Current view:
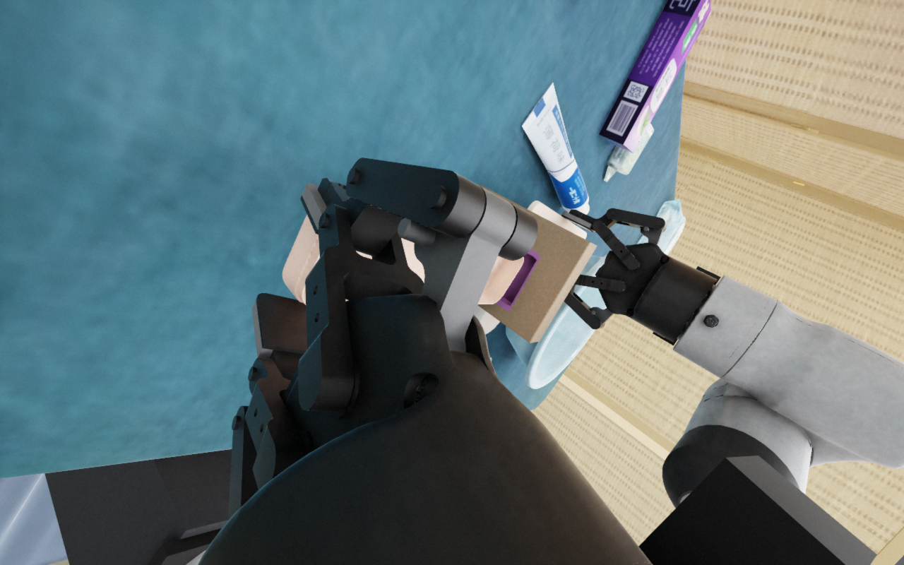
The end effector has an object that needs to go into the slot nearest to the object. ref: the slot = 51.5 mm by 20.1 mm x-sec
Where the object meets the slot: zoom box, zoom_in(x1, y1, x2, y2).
zoom_in(350, 150, 570, 370)
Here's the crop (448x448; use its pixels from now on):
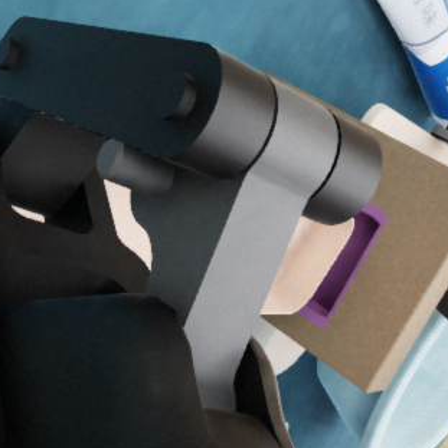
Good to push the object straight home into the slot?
Not yet. Roll the object 4° counterclockwise, as seen from its rear end. Shift the object 0.1 cm toward the bottom of the picture and 0.5 cm to the far side. Then guide it straight in.
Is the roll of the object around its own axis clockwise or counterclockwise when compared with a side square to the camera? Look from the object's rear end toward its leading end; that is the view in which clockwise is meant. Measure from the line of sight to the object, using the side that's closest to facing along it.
clockwise
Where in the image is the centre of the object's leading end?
(315, 255)
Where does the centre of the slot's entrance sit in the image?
(335, 260)
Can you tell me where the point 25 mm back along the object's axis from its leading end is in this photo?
(287, 252)
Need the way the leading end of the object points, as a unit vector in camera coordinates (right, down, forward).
[0.55, 0.04, 0.83]
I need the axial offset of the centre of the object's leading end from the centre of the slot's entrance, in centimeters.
3.2
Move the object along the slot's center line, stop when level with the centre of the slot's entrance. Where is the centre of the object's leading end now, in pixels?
(346, 260)
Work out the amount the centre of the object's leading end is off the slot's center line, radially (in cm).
0.5
